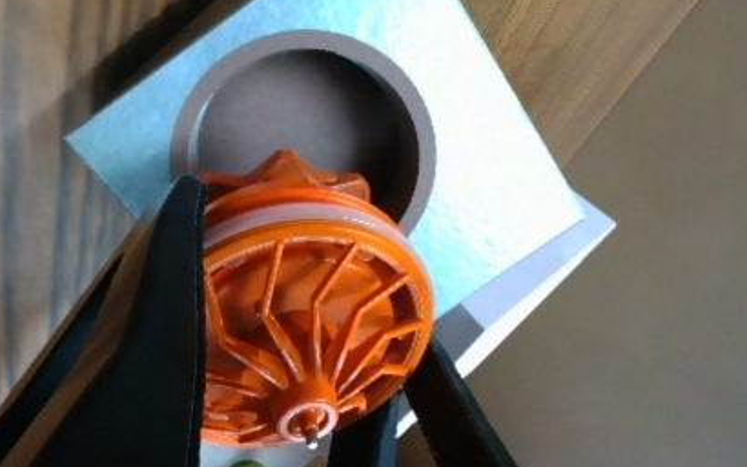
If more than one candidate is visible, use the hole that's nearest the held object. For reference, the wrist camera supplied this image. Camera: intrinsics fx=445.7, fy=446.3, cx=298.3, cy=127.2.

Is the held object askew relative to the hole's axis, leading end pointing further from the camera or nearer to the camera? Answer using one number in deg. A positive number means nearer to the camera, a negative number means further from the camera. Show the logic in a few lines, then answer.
If it were straight, the held object would be seen about 27° from end-on
It's seen about 40° from end-on
Its rear end leans 40 - 27 = 13° further from the camera, so its leading end points nearer to the camera
Answer: +13
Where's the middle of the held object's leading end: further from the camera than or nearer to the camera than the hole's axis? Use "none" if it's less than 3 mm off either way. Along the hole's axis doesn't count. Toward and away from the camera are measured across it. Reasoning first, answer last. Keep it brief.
Leading end at (273, 256), hole at (305, 166)
Gap along the axis ≈ 14.1 mm
Pushed straight in, it lands at (271, 228)
Its miss has a component of 55.3 px further from the camera
Scale that way ≈ 3.92 px/mm
Offset = 55.3 / 3.92 = 14.1 mm
Answer: further
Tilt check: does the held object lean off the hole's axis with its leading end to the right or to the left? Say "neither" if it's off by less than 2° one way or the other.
left
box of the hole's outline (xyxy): [187, 49, 419, 273]
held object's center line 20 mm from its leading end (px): (289, 332)
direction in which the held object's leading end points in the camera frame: [-0.19, -0.40, 0.90]
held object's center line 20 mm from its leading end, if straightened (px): (275, 312)
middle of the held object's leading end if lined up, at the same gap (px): (312, 186)
